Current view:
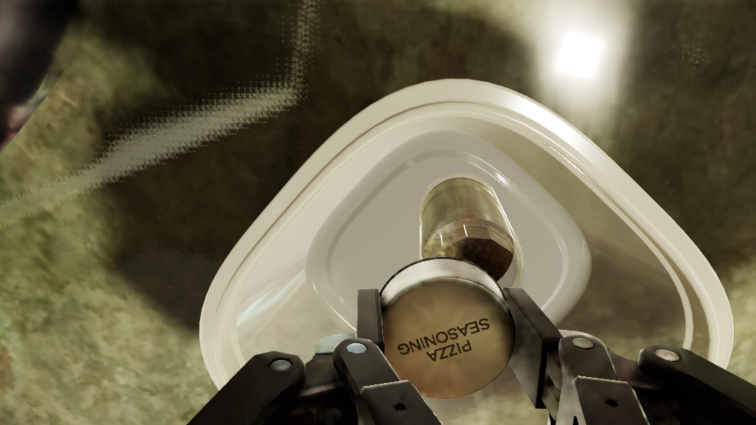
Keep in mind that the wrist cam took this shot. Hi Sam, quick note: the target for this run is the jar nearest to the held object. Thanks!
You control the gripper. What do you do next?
Tilt the held object's back end 5° left, pivoting on its leading end. Shift the held object 13.4 mm right. Then guide it straight on.
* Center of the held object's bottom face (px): (440, 317)
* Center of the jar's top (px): (473, 280)
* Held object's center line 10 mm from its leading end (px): (443, 333)
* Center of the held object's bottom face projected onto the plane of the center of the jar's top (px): (438, 285)
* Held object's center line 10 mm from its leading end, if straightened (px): (441, 333)
